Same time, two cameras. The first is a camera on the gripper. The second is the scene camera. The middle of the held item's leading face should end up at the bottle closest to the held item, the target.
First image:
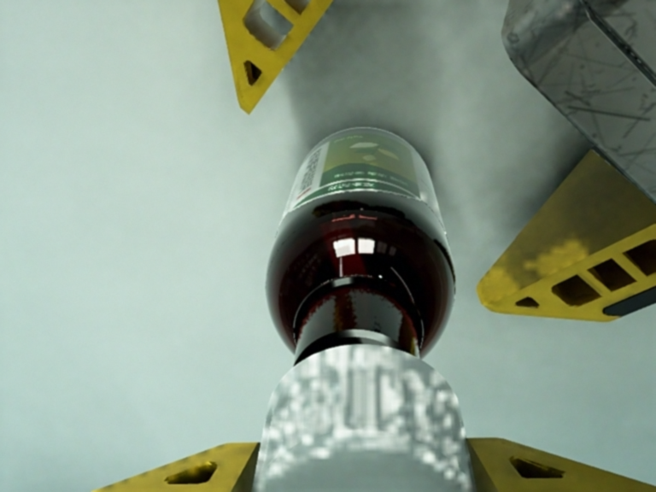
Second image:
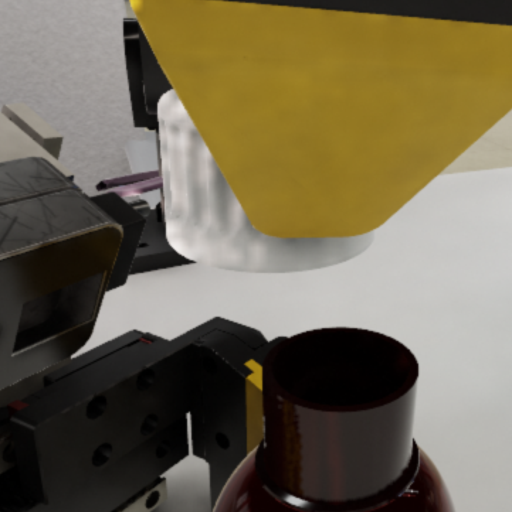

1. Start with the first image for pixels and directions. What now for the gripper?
Move the held item 1.4 mm left and 10.5 mm farther from the camera. Then slide it straight on.
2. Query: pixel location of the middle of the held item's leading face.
x=363, y=425
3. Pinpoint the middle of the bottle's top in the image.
x=356, y=385
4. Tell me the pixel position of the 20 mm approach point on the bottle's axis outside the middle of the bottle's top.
x=353, y=460
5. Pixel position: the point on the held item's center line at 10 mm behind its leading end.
x=363, y=474
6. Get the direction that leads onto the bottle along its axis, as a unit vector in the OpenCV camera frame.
[0.06, -0.42, 0.91]
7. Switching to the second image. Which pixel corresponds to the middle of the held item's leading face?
x=274, y=231
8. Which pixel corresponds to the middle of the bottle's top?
x=341, y=365
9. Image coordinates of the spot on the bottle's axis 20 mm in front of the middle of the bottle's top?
x=345, y=255
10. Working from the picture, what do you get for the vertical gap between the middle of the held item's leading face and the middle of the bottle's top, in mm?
23.5 mm
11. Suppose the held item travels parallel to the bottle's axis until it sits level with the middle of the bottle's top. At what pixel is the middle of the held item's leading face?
x=276, y=364
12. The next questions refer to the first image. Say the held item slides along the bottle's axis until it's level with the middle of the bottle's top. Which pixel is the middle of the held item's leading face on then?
x=364, y=340
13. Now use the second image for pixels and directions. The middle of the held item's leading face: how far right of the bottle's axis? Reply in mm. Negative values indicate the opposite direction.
-10.6
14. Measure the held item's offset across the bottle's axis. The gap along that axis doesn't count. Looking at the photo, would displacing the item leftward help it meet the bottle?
No
